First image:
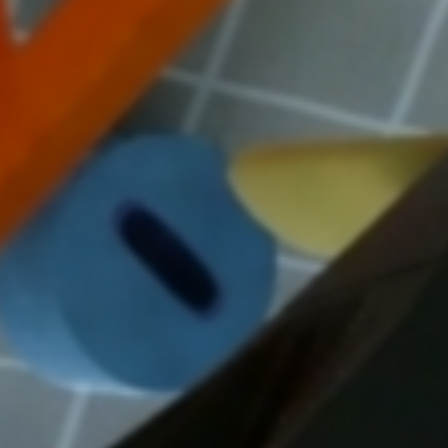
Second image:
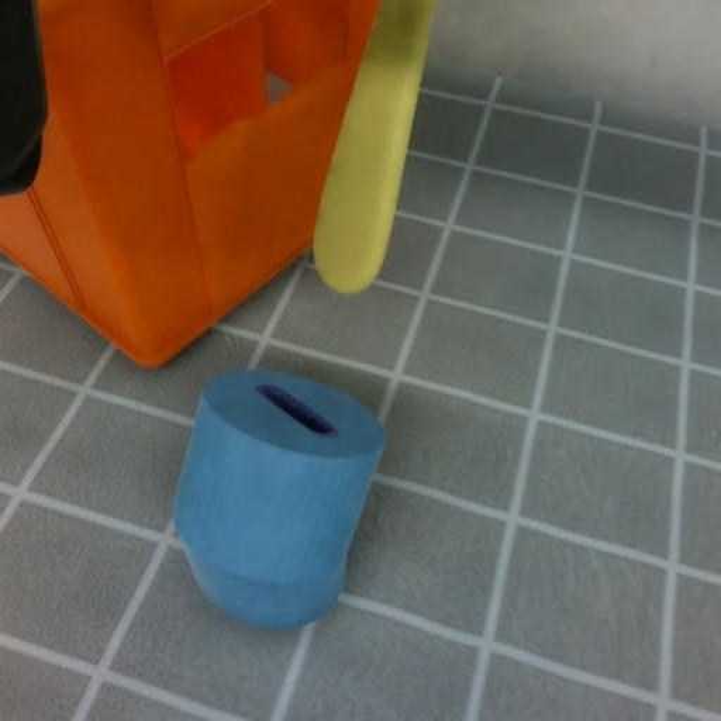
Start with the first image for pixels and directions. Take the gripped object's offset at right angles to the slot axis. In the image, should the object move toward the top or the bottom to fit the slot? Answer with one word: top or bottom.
bottom
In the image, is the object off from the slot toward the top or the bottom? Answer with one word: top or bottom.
top
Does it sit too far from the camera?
Yes.
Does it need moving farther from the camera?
No.
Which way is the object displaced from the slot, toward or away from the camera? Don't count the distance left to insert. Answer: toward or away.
away
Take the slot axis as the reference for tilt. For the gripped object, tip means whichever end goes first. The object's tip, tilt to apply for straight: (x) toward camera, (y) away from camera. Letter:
x
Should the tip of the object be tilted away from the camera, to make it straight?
No
